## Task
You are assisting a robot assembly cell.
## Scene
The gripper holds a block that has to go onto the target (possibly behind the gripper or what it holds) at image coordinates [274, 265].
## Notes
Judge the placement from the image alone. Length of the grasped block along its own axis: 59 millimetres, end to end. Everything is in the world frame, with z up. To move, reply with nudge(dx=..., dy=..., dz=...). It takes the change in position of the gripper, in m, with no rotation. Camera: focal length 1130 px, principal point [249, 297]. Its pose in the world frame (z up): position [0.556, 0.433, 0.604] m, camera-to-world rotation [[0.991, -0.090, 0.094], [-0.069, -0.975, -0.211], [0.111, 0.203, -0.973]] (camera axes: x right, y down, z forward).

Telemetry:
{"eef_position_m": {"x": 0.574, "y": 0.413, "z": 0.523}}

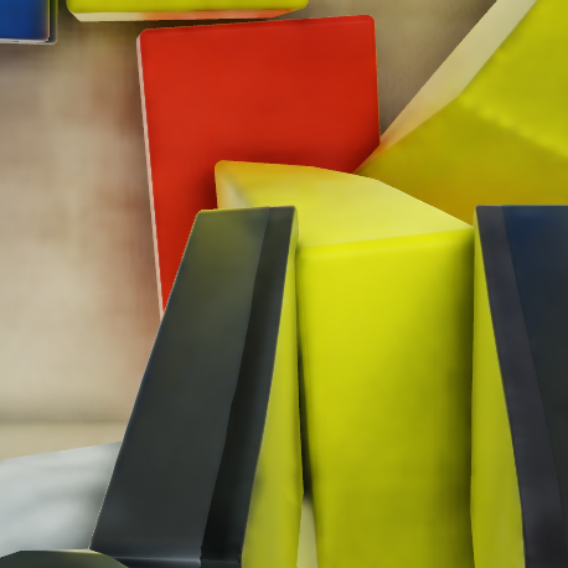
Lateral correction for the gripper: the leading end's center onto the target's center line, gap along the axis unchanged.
nudge(dx=0.000, dy=0.001, dz=0.000)

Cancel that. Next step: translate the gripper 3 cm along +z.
nudge(dx=0.000, dy=0.000, dz=0.030)
